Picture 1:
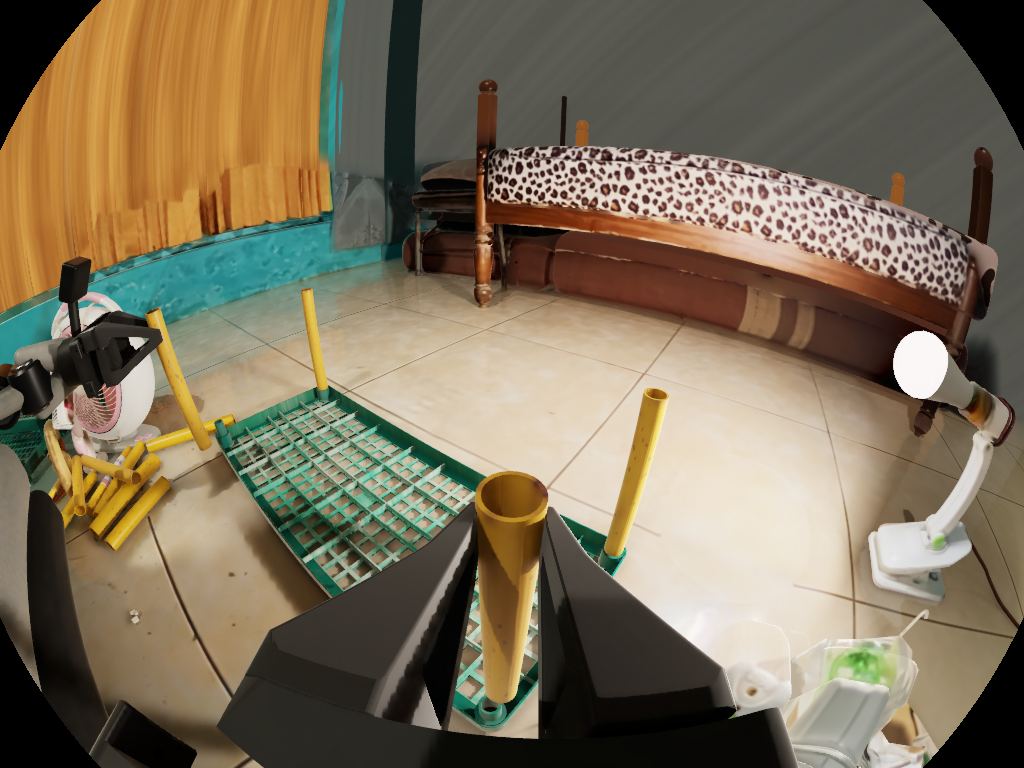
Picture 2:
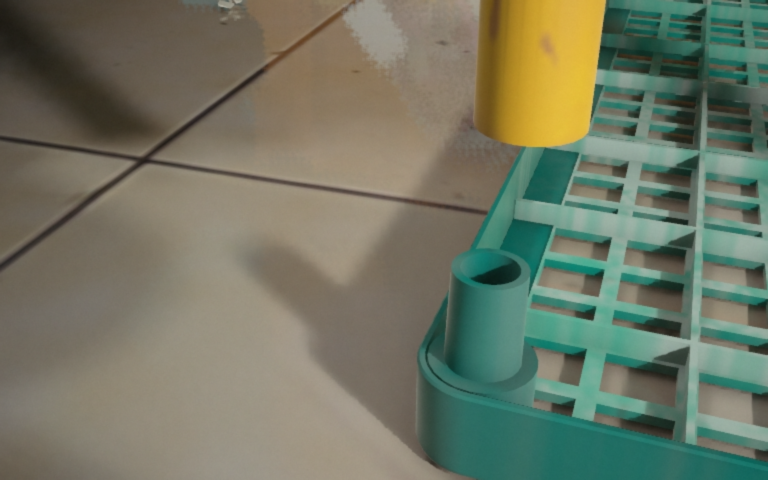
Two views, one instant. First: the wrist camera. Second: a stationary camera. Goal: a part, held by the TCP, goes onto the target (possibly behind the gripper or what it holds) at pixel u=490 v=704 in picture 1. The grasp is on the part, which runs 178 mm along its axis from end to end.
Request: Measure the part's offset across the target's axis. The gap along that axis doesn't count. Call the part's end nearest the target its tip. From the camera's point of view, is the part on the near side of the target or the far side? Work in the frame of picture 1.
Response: The far side.

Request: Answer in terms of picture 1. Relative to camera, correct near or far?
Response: Near

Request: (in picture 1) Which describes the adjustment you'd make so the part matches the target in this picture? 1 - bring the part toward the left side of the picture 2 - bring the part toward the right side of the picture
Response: 1

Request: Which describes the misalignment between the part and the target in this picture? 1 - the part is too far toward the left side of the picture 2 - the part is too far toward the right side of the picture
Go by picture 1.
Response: 2
